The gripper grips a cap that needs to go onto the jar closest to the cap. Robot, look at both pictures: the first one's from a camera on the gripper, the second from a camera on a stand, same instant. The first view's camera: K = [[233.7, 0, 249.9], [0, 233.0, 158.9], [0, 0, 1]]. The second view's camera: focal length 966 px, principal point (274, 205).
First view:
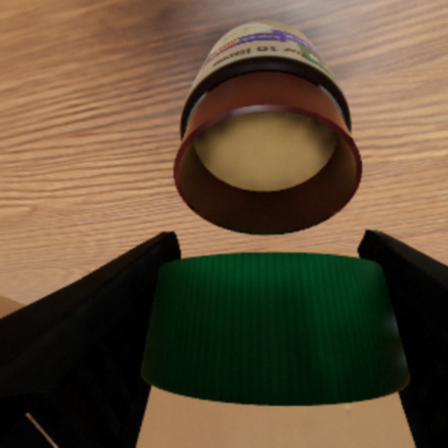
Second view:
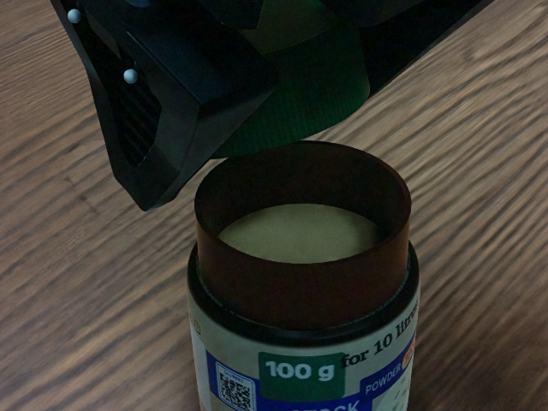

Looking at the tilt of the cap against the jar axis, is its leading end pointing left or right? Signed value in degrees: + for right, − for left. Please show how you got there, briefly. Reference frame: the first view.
Leading end at (267, 273)
20 mm back along its center line: (270, 351)
If it were straight, that would be at (270, 351)
The difference has a component of 0.0 px left
At about 3.67 px/mm, that's 0.0 / 3.67 = 0.0 mm
Its back end leans asin(0.0 / 20) = 0° that way
Final answer: 0

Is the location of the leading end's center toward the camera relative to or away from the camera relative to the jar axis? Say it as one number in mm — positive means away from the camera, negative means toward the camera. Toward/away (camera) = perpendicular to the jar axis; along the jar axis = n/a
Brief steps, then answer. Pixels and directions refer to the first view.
The first view: leading end at (267, 273), jar at (266, 186)
The second view: leading end at (248, 110), jar at (302, 198)
Let g be the gap along the axis, d the offset away from the first view's camera, and s the offset to the right in the first view
s ≈ -0.5 mm
In the first view it looks 28.4 mm out along the axis: 0.75 g + 0.67 d = 28.4
In the second view it looks -14.9 mm across the axis (right is positive): -0.68 d - 0.73 s = -14.9
Solving: g = 17.8 mm, d = 22.4 mm
Final answer: +22.4

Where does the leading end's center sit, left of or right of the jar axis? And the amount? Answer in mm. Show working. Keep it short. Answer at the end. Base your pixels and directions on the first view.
Leading end at (267, 273), jar at (266, 186)
Gap along the axis ≈ 18.1 mm
Pushed straight on, it lands at (266, 225)
Its miss has a component of 1.4 px left
Scale that way ≈ 2.82 px/mm
Offset = 1.4 / 2.82 = 0.5 mm
Final answer: Left, 0.5 mm

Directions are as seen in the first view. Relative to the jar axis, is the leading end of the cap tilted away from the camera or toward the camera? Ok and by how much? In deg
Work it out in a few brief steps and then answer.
If it were straight, the cap would be seen about 68° from end-on
It's seen about 83° from end-on
Its back end leans 83 - 68 = 15° away from the camera, so its leading end points toward the camera
Final answer: Toward, 15°

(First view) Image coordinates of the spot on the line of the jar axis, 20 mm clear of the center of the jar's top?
(268, 244)

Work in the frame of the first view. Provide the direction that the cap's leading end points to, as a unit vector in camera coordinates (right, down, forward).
[0.00, -0.84, 0.55]

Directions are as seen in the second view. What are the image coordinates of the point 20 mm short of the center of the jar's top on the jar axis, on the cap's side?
(302, 136)

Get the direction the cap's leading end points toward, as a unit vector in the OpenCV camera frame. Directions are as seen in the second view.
[0.20, 0.89, 0.41]

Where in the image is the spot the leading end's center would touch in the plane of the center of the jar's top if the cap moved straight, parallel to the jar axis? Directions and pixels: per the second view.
(250, 164)

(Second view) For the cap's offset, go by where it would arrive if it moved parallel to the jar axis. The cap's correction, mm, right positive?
14.3 mm

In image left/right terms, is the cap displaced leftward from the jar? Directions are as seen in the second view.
Yes
